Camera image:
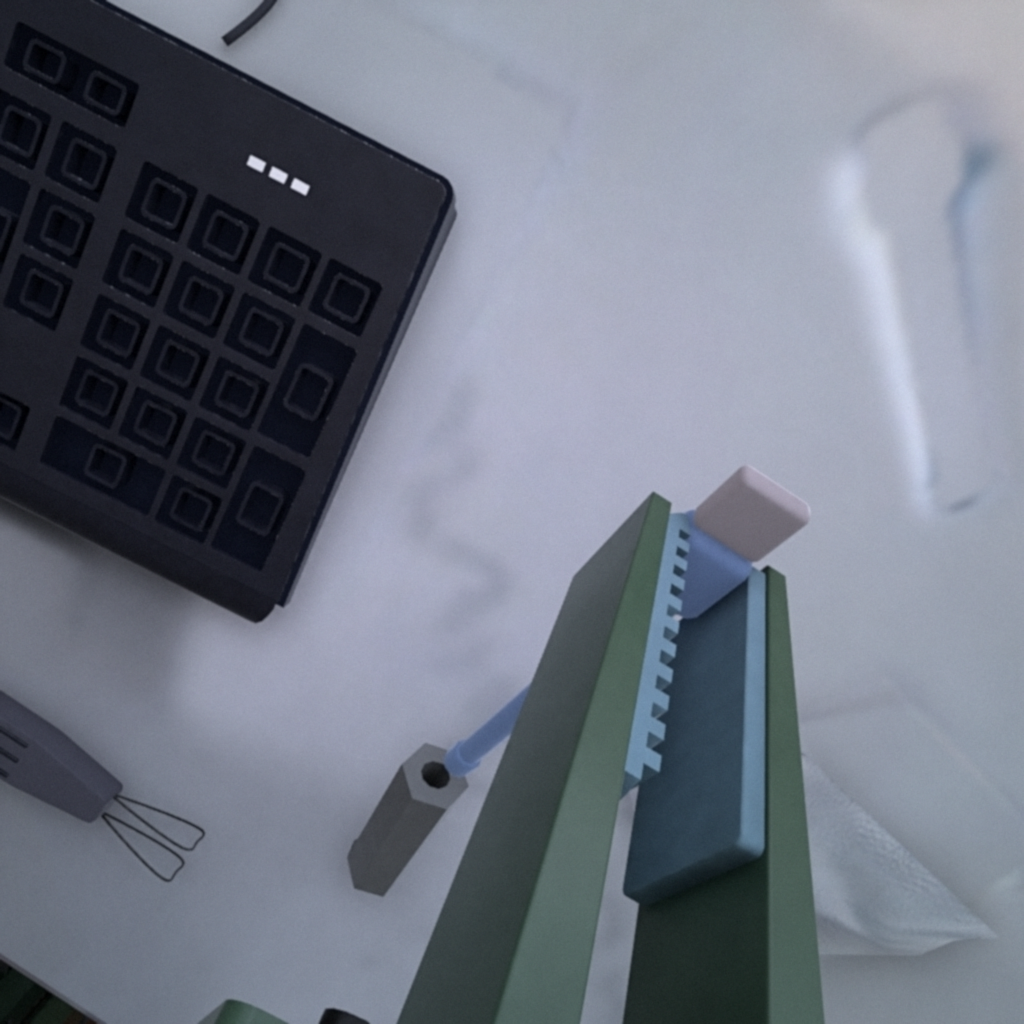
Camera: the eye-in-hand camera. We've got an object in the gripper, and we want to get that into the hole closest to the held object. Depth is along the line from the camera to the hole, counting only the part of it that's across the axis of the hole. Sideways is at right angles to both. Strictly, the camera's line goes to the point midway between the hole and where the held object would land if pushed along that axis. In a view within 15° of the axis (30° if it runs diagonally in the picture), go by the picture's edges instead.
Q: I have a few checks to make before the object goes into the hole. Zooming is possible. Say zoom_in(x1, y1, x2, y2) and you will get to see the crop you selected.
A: zoom_in(380, 640, 600, 860)
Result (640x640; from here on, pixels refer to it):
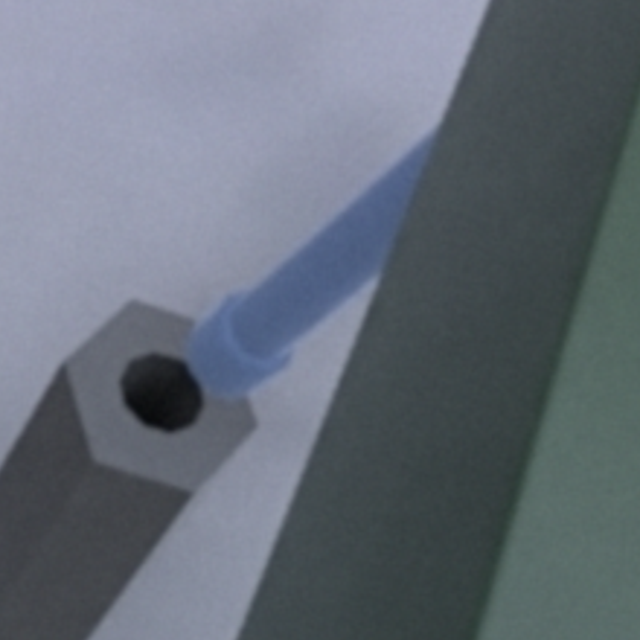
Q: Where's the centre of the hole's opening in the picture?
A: [161, 392]
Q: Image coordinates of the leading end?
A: [222, 360]
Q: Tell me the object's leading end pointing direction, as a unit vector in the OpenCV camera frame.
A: [-0.44, 0.57, 0.69]
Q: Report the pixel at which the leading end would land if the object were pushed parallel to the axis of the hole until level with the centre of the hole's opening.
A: [161, 449]
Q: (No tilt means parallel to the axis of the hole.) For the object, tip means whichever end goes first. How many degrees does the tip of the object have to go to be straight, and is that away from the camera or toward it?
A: 5.6°, toward the camera
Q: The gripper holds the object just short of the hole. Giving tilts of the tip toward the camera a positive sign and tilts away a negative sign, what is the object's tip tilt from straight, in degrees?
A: -5.6°
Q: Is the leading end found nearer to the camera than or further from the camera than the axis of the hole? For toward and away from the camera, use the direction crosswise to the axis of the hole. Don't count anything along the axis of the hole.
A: nearer
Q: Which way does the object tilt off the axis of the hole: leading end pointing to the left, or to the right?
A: left
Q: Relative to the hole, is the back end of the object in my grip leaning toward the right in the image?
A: Yes
